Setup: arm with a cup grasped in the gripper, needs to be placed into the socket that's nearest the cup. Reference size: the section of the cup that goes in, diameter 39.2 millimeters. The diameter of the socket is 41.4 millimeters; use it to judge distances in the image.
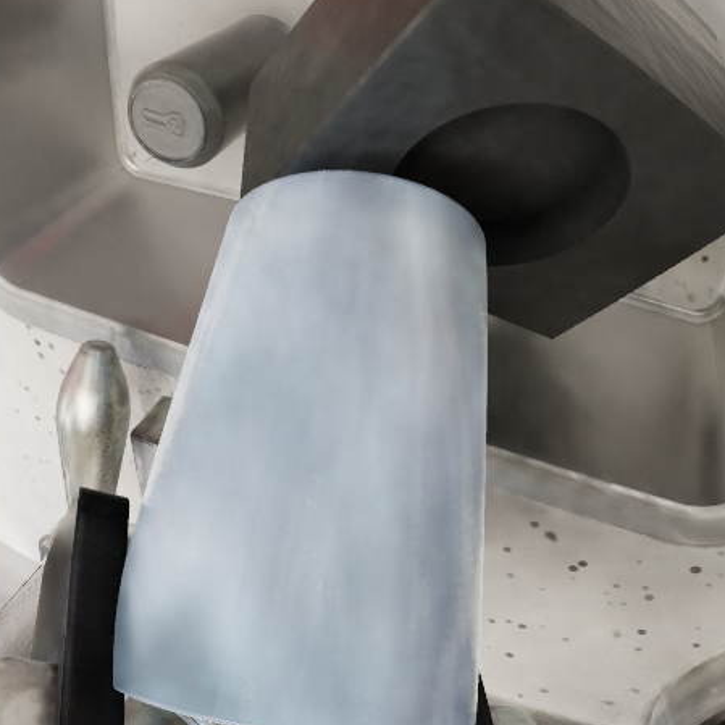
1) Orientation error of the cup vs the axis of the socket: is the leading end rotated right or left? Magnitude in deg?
8° right
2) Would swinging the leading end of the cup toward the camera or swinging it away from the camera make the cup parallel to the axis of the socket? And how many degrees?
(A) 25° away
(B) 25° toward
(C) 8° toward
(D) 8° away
D
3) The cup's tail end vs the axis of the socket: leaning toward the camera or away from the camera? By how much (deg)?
8° away
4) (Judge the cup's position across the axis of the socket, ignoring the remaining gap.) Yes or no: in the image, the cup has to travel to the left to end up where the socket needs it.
No
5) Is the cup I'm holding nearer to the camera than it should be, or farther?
It's nearer than it should be.
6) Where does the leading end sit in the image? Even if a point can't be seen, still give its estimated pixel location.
[357, 236]
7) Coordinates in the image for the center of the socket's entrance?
[511, 194]
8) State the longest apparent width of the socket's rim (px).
246
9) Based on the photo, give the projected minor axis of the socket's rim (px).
159
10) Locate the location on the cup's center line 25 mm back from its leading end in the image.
[338, 402]
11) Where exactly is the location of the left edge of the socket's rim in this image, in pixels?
[388, 207]
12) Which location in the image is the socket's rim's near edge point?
[510, 103]
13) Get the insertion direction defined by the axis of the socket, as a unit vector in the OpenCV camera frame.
[0.05, -0.85, 0.53]
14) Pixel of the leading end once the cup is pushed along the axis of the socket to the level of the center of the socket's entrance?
[355, 170]
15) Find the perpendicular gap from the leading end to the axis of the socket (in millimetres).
26.6
